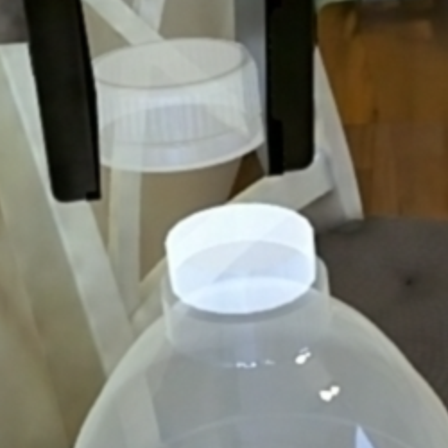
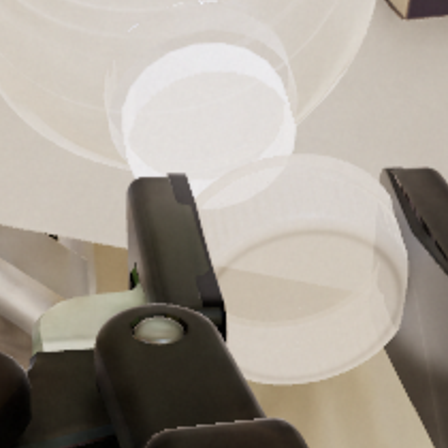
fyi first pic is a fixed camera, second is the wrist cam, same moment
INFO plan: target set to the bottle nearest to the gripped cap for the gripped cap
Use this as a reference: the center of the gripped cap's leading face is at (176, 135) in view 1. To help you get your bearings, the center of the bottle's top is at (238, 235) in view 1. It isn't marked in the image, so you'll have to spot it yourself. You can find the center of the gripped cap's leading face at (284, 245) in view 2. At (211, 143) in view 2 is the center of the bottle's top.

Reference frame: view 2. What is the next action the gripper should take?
Shift the gripped cap 5.5 mm left and 6.5 mm towards the camera. Then guide it straight on.
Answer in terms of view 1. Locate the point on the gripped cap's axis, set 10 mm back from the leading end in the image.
(169, 71)
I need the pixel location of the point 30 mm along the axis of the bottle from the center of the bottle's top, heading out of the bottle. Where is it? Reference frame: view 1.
(218, 42)
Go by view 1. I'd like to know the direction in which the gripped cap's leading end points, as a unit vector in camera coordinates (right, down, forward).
[0.10, 0.96, 0.24]
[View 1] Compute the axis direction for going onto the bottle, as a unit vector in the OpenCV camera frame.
[0.12, 0.96, 0.25]
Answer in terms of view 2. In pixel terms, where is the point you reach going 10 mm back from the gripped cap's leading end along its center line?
(298, 300)
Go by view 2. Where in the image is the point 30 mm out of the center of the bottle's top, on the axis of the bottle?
(249, 299)
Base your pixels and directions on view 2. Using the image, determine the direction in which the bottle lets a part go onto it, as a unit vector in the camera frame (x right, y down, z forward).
[-0.08, -0.65, 0.76]
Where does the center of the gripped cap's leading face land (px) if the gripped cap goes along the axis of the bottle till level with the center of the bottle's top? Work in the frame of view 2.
(263, 170)
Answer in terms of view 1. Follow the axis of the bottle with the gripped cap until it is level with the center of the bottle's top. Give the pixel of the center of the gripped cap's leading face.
(187, 228)
